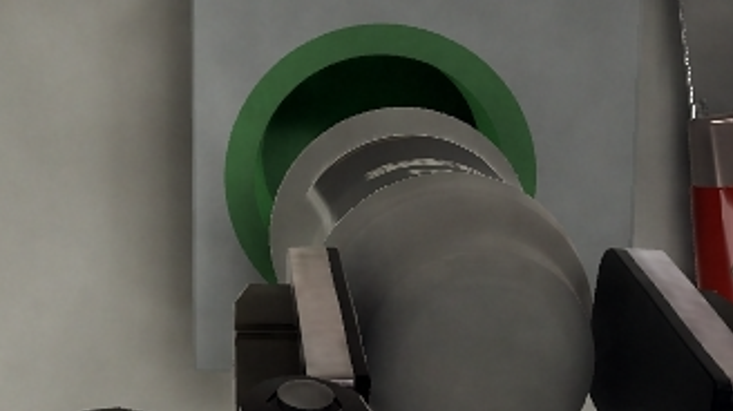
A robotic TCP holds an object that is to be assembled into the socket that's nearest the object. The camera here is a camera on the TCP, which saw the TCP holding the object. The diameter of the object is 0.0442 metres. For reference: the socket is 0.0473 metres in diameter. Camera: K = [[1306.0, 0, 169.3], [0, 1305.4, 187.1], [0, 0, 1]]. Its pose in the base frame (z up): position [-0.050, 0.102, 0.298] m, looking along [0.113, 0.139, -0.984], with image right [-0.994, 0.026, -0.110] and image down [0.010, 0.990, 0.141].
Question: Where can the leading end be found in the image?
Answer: x=397, y=233
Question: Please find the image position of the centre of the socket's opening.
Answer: x=378, y=178
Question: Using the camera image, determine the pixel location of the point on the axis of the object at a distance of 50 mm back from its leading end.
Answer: x=451, y=319
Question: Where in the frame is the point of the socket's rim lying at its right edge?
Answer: x=505, y=180
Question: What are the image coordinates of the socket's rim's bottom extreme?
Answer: x=375, y=299
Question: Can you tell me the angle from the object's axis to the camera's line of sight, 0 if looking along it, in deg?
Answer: 16 degrees
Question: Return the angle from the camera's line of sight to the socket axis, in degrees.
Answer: 8 degrees
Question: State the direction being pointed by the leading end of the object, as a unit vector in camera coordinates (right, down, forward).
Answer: [0.03, -0.20, 0.98]
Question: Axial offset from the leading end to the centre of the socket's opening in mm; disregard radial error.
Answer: Unclear when looking along the axis: probably 4 to 30 mm. A look from the side would help.
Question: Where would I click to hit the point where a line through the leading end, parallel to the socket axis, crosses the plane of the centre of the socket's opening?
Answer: x=389, y=210
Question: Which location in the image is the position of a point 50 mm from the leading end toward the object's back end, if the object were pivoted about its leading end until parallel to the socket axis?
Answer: x=420, y=298
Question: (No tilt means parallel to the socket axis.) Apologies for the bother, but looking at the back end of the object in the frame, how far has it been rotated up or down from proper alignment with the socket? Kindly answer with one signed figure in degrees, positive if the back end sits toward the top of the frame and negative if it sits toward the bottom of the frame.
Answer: -3°
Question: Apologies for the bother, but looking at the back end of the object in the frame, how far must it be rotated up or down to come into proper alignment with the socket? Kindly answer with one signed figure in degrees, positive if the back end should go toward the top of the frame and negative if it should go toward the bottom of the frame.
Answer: +3°
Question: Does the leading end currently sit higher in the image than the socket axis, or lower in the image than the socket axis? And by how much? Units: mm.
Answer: lower, 6.1 mm
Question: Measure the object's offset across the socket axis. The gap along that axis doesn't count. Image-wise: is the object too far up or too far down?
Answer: Too far down
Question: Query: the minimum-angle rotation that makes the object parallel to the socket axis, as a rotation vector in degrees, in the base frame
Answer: [4, 5, 0]
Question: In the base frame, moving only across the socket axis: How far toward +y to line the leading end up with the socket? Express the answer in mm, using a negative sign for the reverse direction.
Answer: -6.1
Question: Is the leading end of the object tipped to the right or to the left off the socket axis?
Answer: left
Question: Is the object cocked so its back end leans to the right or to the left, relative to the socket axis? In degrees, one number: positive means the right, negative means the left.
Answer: 5
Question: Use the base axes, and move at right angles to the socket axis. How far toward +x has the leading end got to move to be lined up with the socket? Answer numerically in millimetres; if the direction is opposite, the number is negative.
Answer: 2.1
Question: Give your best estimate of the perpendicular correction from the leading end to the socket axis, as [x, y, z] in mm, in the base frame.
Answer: [2.1, -6.1, 0.0]
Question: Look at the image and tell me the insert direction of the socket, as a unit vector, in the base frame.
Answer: [0.00, 0.00, -1.00]
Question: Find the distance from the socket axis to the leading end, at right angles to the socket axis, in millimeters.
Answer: 6.5 mm
